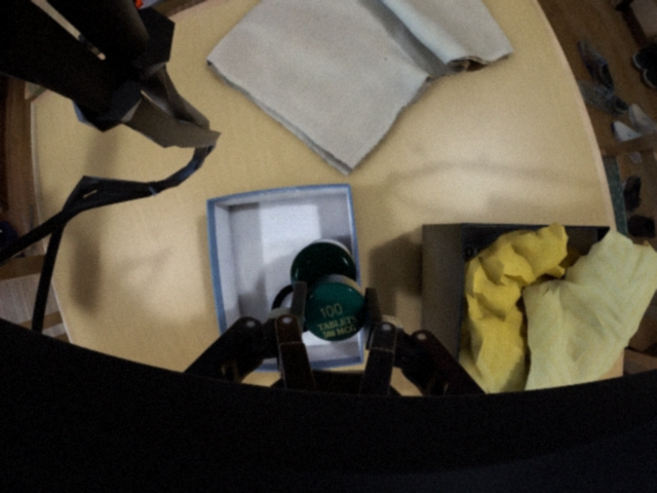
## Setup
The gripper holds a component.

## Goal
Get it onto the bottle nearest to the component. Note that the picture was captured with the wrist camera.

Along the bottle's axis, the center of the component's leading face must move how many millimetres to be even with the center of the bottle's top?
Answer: Can't tell exactly when looking along the axis: about 2 to 25 mm. A side view would settle it.
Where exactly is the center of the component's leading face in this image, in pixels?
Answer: (334, 302)
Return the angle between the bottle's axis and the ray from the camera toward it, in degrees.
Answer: 10°
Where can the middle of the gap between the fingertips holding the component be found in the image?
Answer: (334, 296)
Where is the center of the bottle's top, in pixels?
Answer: (321, 281)
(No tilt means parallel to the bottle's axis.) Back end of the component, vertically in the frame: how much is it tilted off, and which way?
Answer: 10°, down
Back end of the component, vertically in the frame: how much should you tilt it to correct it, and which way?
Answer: 10°, up
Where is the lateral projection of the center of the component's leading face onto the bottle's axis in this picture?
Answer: (321, 283)
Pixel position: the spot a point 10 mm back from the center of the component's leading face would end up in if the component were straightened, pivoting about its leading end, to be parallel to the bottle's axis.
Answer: (334, 306)
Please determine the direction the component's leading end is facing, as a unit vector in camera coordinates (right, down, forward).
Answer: [0.01, -0.23, 0.97]
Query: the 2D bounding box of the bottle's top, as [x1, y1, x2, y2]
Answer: [299, 258, 344, 303]
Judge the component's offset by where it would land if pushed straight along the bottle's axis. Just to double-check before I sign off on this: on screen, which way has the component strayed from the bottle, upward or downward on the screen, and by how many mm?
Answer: Downward, 13 mm
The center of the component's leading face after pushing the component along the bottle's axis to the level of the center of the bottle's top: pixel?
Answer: (334, 299)
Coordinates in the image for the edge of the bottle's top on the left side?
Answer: (298, 280)
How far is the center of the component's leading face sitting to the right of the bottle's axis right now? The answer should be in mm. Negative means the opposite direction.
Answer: 9
